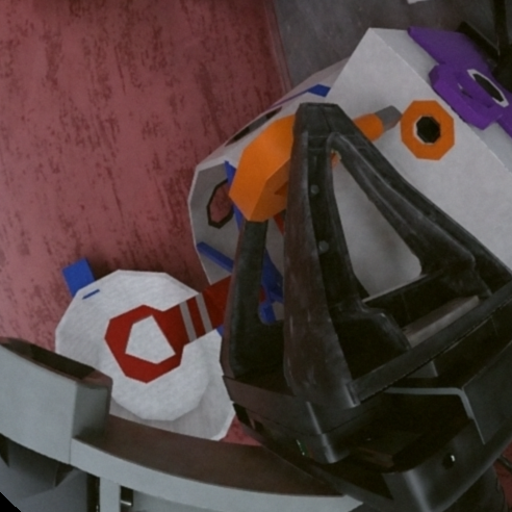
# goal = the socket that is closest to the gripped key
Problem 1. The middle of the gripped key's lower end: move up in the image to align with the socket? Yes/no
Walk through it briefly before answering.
Leading end at (396, 114), socket at (426, 130)
Gap along the axis ≈ 15.6 mm
Pushed straight in, it lands at (411, 109)
Its miss has a component of 24.7 px up in the image
Scale that way ≈ 1.88 px/mm
Offset = 24.7 / 1.88 = 13.1 mm
Answer: no
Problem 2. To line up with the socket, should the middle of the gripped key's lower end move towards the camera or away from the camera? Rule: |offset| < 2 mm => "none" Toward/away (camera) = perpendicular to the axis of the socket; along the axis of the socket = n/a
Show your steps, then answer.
Leading end at (396, 114), socket at (426, 130)
Gap along the axis ≈ 15.6 mm
Pushed straight in, it lands at (411, 109)
Its miss has a component of 6.9 px away from the camera
Scale that way ≈ 1.62 px/mm
Offset = 6.9 / 1.62 = 4.3 mm
Answer: towards
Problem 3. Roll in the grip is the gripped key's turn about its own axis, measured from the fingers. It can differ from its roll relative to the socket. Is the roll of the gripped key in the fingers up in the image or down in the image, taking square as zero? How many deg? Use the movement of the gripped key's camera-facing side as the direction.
up, 11 deg
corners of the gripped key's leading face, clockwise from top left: (394, 105), (404, 114), (397, 123), (388, 114)
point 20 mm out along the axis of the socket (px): (407, 138)
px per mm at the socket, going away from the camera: 1.6
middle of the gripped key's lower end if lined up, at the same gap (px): (412, 136)
